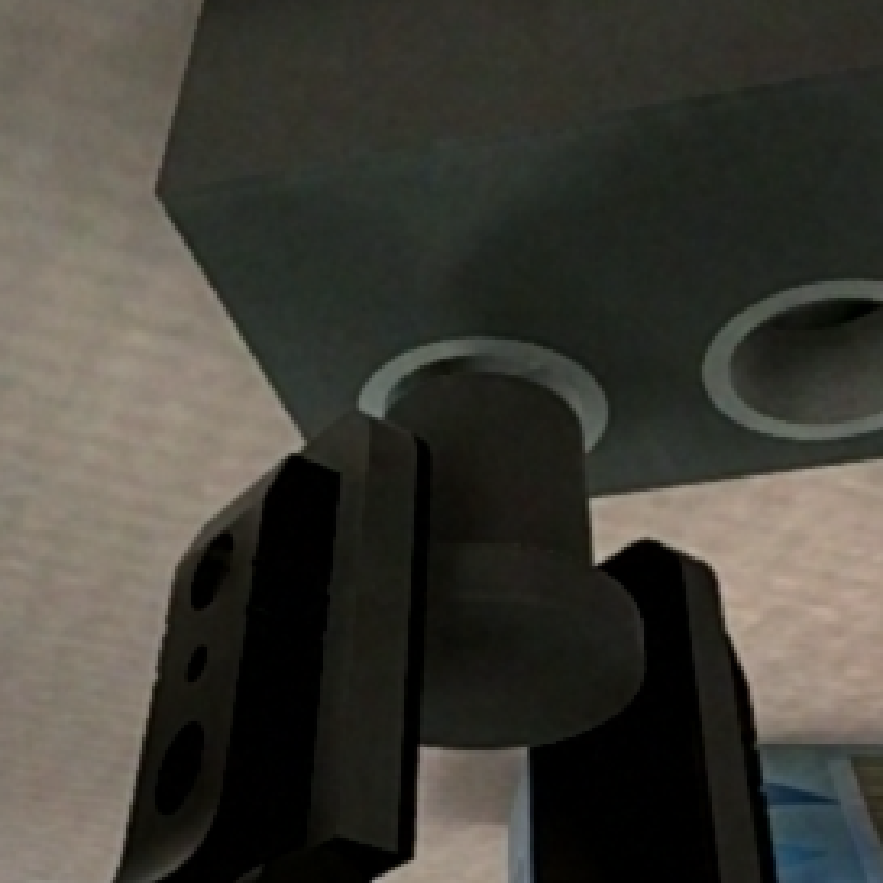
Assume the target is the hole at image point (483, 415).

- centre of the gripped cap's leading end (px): [481, 427]
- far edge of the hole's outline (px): [481, 471]
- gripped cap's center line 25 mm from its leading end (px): [477, 656]
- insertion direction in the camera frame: [-0.01, -0.69, 0.72]
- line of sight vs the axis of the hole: 55 degrees
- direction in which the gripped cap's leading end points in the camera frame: [-0.01, -0.69, 0.72]
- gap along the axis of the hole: 12 mm
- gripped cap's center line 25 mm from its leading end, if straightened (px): [477, 656]
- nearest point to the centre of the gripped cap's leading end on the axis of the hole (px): [481, 508]
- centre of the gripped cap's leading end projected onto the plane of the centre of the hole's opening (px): [483, 333]
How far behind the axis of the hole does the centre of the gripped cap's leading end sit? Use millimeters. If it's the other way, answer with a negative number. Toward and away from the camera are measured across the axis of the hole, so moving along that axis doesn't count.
-16
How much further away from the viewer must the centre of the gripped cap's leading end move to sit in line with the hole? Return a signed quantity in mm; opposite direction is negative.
16
